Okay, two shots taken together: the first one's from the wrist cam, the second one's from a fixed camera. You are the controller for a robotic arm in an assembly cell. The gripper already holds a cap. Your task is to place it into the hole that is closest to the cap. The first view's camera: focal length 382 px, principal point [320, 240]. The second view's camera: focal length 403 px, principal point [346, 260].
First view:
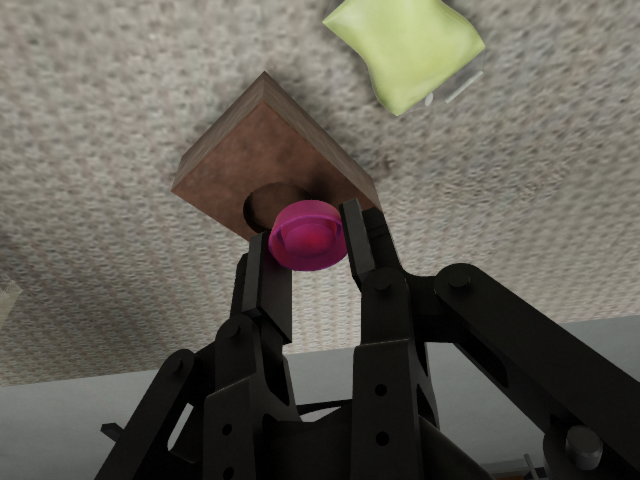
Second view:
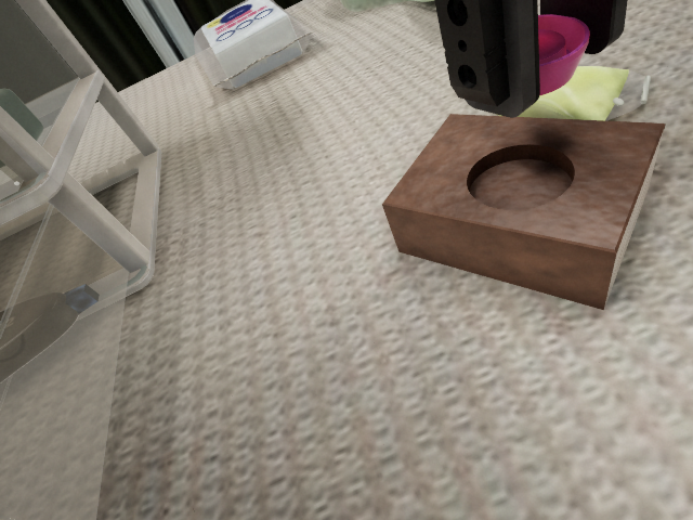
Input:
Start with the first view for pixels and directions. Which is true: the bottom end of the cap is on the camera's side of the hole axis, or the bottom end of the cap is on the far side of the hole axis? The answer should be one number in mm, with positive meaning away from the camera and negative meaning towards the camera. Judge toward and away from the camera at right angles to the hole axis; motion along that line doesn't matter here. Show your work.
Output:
The first view: leading end at [308, 224], hole at [280, 212]
The second view: leading end at [528, 75], hole at [517, 175]
Let g be the gap along the axis, d the offset away from the first view's camera, and s the offset to the right in the first view
s ≈ 11.1 mm
In the first view it looks 4.6 mm out along the axis: 0.64 g + 0.77 d - 0.04 s = 4.6
In the second view it looks 30.0 mm out along the axis: 0.77 g - 0.57 d + 0.28 s = 30.0
Solving: g = 24.6 mm, d = -13.9 mm
So: -13.9
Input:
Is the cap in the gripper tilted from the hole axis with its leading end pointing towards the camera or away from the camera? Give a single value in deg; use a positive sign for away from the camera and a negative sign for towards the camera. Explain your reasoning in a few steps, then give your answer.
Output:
If it were straight, the cap would be seen about 42° from end-on
It's seen about 45° from end-on
Its back end leans 45 - 42 = 3° away from the camera, so its leading end points towards the camera
So: -3
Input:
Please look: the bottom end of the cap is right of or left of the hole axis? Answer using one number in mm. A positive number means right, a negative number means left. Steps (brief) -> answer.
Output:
Leading end at [308, 224], hole at [280, 212]
Gap along the axis ≈ 24.6 mm
Pushed straight in, it lands at [304, 186]
Its miss has a component of 25.7 px right
Scale that way ≈ 2.32 px/mm
Offset = 25.7 / 2.32 = 11.1 mm
So: 11.1
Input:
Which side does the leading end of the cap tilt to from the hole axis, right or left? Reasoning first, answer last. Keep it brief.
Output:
Leading end at [308, 224]
10 mm back along its center line: [310, 244]
If it were straight, that would be at [310, 243]
The difference has a component of 0.8 px right
At about 2.8 px/mm, that's 0.8 / 2.8 = 0.3 mm
Its back end leans asin(0.3 / 10) = 2° that way, so its leading end points left
So: Left
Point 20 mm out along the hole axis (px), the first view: [280, 244]
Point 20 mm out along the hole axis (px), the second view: [516, 122]
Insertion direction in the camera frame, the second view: [0.32, 0.63, 0.70]
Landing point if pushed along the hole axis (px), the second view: [528, 141]
